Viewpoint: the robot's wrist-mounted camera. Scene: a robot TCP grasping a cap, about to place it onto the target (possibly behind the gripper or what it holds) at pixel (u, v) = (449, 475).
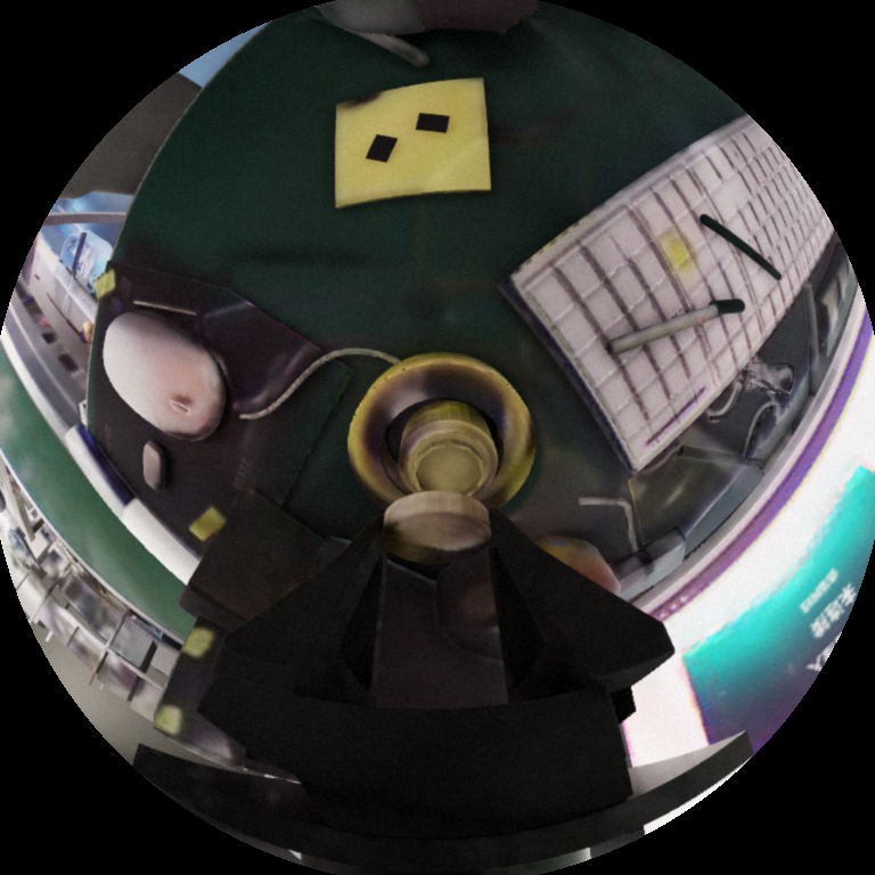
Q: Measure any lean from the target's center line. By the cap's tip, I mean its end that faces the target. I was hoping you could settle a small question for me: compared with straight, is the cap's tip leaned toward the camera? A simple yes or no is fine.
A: Yes

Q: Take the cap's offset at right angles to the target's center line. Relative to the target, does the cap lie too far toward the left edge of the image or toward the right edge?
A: It lies too far toward the left edge.

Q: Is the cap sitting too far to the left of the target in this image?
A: Yes

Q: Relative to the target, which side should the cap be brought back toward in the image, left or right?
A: Right

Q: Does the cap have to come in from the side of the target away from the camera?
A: No

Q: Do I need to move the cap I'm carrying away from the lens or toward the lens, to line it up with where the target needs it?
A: I need to move it away from the lens.

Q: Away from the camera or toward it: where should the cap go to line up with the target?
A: Away from it
